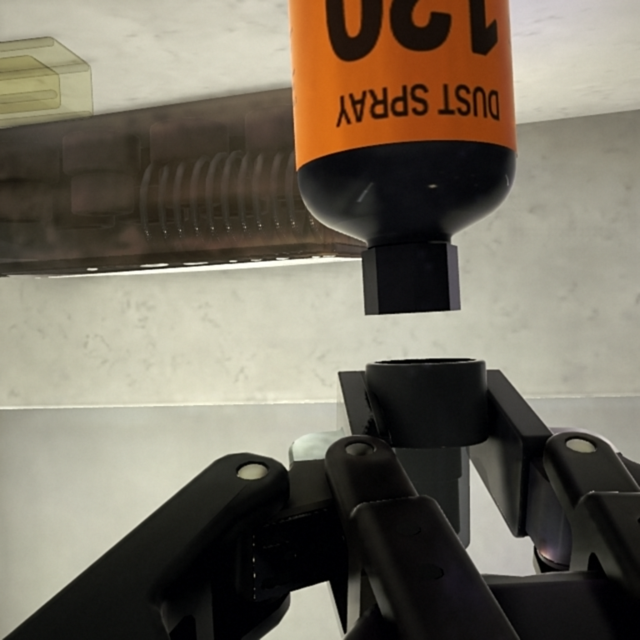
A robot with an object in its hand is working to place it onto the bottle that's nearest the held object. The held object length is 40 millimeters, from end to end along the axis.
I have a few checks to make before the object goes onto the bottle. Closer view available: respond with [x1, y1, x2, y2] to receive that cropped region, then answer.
[290, 250, 540, 500]
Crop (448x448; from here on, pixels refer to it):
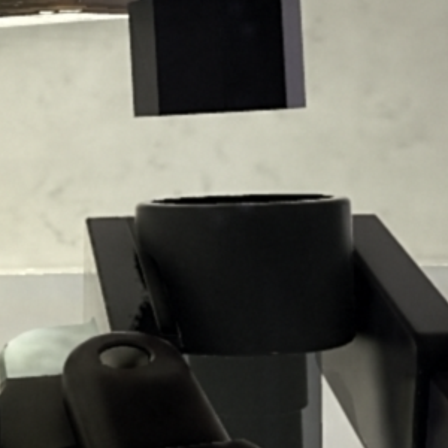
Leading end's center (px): [241, 199]
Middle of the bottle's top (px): [218, 112]
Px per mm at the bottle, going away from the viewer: 0.1
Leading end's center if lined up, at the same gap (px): [223, 199]
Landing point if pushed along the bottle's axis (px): [236, 111]
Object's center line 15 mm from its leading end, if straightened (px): [248, 322]
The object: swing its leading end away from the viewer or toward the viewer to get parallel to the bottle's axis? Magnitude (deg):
1.3 deg toward
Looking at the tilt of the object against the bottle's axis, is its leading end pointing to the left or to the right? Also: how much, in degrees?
0.9 deg right
